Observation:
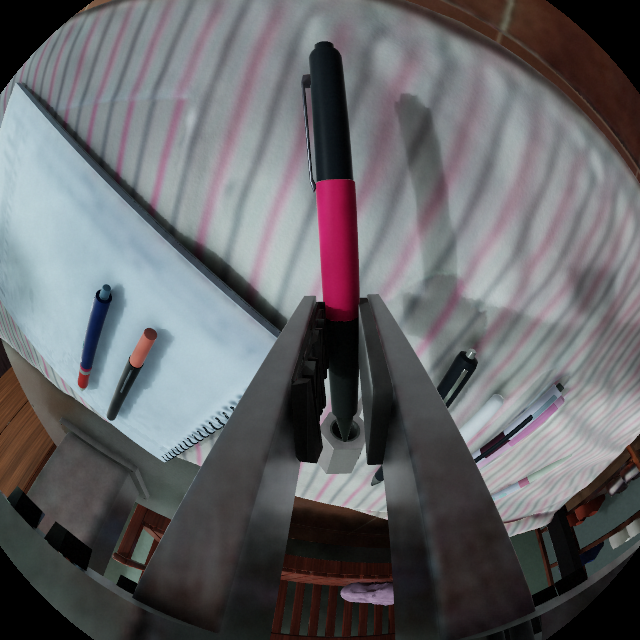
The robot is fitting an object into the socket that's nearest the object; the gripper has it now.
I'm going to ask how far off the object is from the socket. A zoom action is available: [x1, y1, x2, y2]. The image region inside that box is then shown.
[270, 360, 400, 490]
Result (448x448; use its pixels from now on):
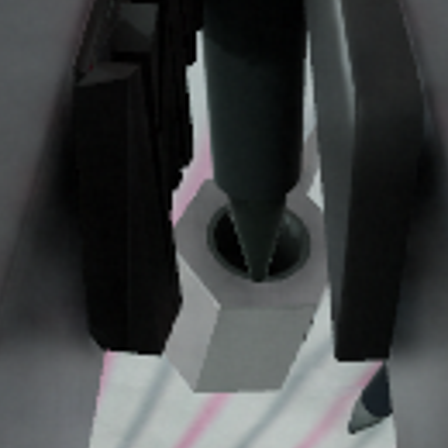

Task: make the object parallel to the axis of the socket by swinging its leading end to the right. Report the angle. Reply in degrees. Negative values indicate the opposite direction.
-12

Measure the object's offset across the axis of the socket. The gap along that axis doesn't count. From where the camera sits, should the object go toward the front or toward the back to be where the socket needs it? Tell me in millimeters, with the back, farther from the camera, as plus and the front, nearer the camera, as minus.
+7 mm

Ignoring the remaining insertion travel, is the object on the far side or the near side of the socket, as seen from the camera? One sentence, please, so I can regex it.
It is on the near side.

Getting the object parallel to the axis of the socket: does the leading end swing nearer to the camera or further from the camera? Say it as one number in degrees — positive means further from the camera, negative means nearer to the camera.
5

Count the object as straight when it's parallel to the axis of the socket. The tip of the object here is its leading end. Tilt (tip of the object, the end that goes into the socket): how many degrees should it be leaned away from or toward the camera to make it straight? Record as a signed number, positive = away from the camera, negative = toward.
5°

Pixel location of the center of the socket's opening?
(259, 238)

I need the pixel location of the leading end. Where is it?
(258, 276)

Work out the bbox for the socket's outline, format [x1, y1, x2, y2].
[213, 204, 303, 275]

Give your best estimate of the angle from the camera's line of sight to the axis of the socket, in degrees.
38°

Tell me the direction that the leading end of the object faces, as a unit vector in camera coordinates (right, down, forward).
[0.06, 0.93, 0.36]

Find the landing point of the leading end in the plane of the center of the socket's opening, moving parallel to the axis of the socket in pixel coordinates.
(255, 285)

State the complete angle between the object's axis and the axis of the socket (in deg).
14°
